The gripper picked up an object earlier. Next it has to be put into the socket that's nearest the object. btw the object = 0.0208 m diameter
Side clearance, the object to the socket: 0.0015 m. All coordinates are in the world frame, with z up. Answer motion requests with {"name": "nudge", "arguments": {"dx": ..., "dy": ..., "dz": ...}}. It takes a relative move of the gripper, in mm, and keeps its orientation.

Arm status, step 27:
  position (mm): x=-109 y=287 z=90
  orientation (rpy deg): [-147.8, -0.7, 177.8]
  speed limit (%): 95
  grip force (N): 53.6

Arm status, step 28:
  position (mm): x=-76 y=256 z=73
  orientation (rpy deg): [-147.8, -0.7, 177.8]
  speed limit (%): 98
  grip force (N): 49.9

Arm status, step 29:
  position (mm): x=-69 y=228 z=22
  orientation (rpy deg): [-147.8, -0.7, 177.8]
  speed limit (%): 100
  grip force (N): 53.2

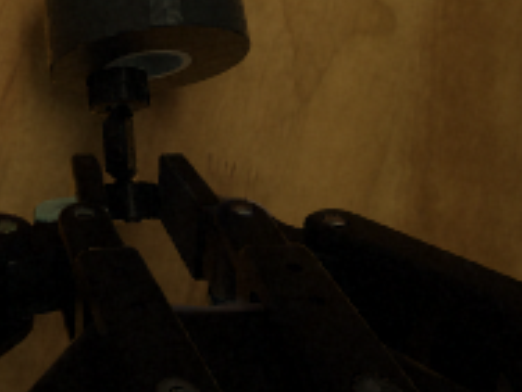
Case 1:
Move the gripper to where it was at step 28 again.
{"name": "nudge", "arguments": {"dx": -7, "dy": 28, "dz": 51}}
